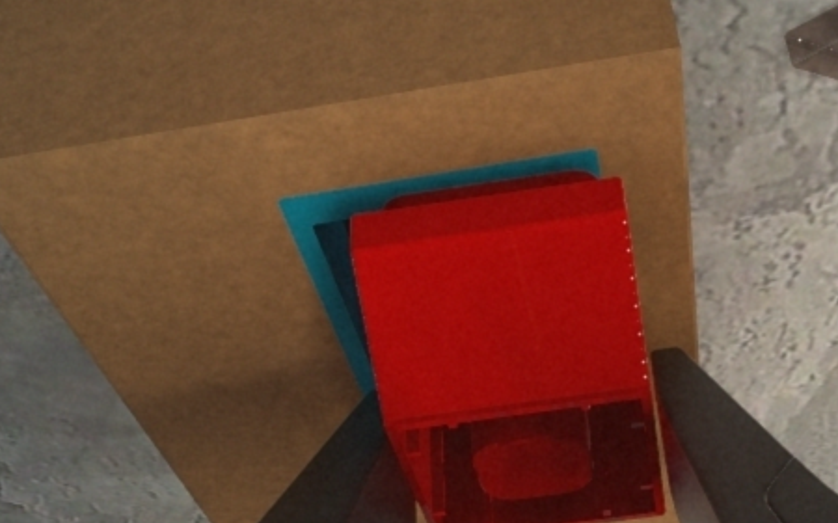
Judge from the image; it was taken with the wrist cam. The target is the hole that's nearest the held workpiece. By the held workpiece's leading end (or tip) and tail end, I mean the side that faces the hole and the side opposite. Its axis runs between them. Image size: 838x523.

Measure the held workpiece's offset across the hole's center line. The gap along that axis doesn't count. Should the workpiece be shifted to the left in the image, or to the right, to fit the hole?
It should be shifted to the left.
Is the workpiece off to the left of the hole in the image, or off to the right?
It's off to the right.
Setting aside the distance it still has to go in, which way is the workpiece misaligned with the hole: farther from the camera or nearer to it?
Nearer
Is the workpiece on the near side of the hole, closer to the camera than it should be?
Yes
